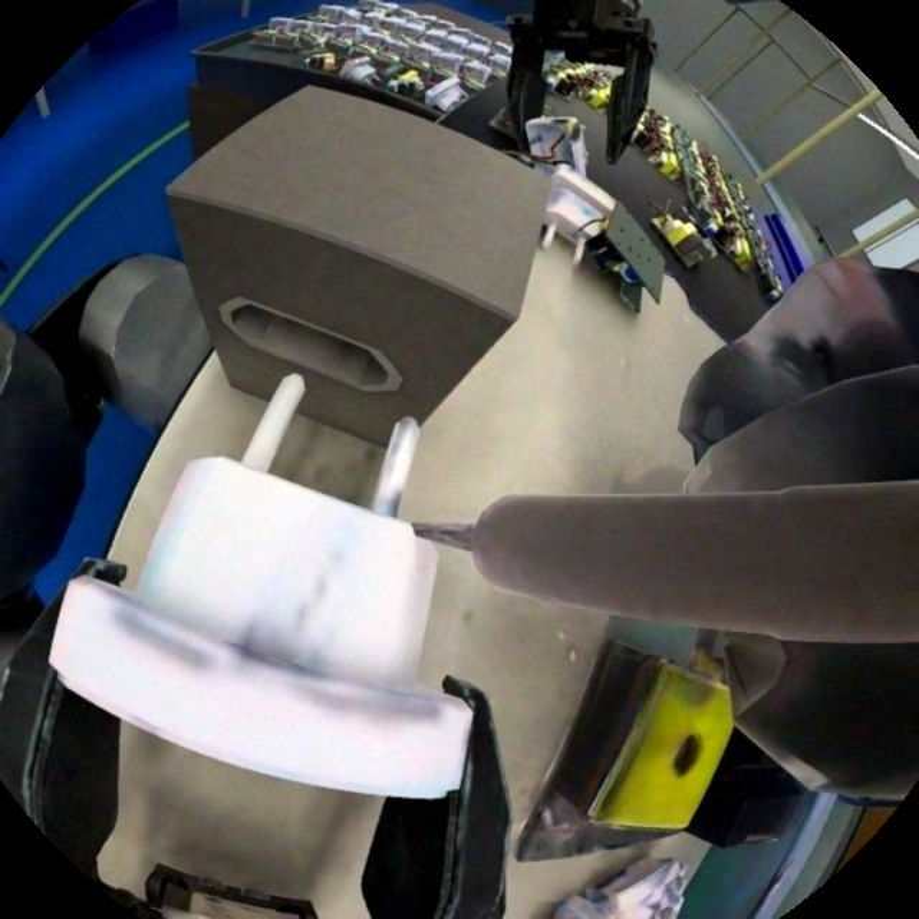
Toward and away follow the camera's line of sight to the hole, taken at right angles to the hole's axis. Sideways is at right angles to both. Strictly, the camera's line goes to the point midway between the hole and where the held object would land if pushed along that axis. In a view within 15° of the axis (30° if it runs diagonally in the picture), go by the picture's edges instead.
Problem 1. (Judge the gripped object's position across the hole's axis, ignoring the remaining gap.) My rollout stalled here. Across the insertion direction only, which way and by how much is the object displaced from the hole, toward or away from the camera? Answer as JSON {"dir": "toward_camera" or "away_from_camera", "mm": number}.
{"dir": "toward_camera", "mm": 18.0}
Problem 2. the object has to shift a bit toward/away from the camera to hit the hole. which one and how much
away, 18.0 mm
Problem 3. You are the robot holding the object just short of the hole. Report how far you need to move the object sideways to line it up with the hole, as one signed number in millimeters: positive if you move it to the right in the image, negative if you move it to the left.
-11.7 mm
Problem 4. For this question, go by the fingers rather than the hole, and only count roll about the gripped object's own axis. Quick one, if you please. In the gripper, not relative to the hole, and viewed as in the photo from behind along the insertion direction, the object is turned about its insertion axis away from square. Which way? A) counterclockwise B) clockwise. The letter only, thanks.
A
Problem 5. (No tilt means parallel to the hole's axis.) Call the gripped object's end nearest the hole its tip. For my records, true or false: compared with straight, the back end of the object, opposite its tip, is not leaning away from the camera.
True
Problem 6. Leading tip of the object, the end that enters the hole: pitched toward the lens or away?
Away
